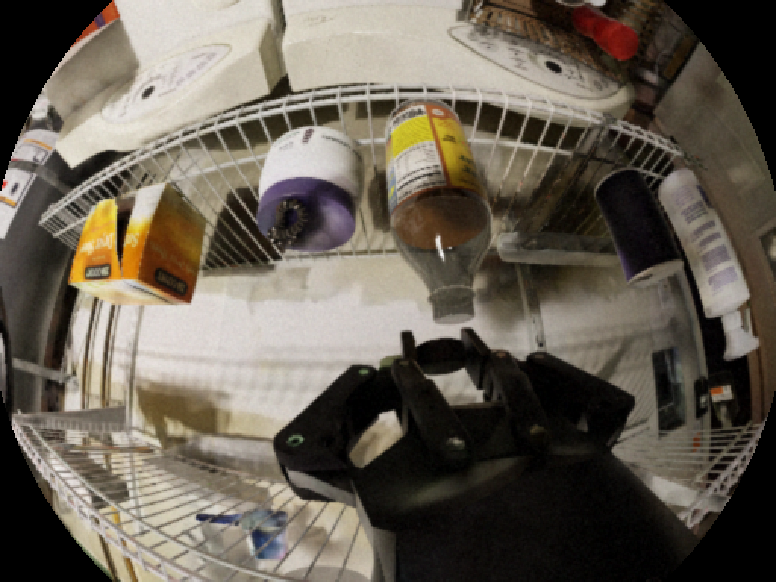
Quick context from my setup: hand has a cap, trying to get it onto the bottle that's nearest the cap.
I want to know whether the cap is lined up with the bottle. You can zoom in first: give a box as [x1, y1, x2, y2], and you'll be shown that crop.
[350, 230, 510, 390]
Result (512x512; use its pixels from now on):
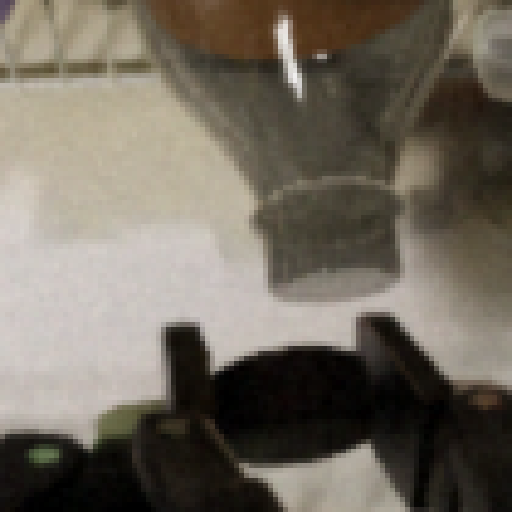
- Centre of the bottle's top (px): (335, 288)
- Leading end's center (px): (286, 378)
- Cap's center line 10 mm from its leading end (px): (293, 430)
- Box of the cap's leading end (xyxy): [205, 344, 367, 408]
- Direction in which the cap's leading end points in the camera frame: [-0.04, -0.83, 0.56]
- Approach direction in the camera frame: [-0.02, -0.93, 0.37]
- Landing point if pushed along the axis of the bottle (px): (281, 302)

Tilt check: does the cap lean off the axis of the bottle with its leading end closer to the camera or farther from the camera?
Farther

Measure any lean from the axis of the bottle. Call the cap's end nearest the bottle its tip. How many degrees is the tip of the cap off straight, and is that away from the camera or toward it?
12°, away from the camera

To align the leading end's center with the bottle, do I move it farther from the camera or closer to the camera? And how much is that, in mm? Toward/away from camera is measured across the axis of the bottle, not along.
Unclear from this view: probably between 9 mm closer and 5 mm farther. I'd look again from closer, or from another side.

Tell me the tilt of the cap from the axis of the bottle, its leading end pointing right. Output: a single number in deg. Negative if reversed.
-4

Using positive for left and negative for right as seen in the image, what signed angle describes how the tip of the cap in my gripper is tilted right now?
4°
